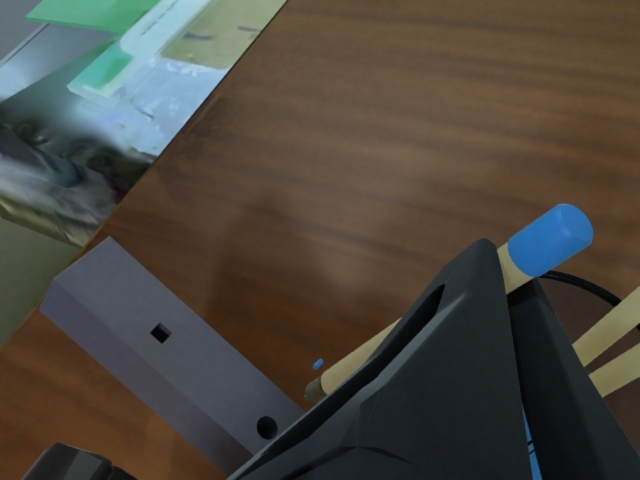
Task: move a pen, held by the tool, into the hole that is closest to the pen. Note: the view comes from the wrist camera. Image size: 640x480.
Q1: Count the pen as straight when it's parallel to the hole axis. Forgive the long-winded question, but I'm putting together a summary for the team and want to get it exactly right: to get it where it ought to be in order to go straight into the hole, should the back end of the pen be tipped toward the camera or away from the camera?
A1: Away

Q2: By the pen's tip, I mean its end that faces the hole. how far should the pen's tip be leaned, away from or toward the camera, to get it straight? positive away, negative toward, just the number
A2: -6°

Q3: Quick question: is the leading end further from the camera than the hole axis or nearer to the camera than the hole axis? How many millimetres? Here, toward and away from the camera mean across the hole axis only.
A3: 1.0 mm nearer

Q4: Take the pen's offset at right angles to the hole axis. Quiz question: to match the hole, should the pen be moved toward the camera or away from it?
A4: Away from it

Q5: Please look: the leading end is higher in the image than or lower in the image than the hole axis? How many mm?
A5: 1.4 mm higher

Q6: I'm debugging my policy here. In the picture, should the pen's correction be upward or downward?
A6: Downward

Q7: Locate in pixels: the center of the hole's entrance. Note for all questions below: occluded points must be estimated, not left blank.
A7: (267,427)

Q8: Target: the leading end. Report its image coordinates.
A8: (304,398)

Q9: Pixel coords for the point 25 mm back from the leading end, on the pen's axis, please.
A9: (340,374)

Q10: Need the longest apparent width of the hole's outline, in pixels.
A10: 24

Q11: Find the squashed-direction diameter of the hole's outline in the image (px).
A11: 20

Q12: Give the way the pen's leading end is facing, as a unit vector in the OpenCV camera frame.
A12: [-0.45, 0.49, 0.75]

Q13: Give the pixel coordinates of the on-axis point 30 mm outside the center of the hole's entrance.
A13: (308,401)

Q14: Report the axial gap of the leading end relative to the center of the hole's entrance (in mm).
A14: 30.4

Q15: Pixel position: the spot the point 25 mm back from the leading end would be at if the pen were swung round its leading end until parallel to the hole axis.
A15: (346,371)

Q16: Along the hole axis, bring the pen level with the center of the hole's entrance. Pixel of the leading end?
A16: (263,425)

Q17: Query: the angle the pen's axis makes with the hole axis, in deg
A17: 6
